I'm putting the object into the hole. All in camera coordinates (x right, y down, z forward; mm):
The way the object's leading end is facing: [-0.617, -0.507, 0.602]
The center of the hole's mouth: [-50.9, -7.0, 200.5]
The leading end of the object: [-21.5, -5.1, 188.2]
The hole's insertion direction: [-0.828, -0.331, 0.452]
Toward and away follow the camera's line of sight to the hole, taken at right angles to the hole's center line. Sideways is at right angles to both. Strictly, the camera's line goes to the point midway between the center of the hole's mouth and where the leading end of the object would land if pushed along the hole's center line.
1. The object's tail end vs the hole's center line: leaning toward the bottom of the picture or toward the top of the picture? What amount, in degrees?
15 deg down
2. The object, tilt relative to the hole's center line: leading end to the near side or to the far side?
far side
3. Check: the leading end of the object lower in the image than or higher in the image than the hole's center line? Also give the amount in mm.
9 mm higher
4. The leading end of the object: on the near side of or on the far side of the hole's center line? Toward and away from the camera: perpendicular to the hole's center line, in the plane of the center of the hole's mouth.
far side
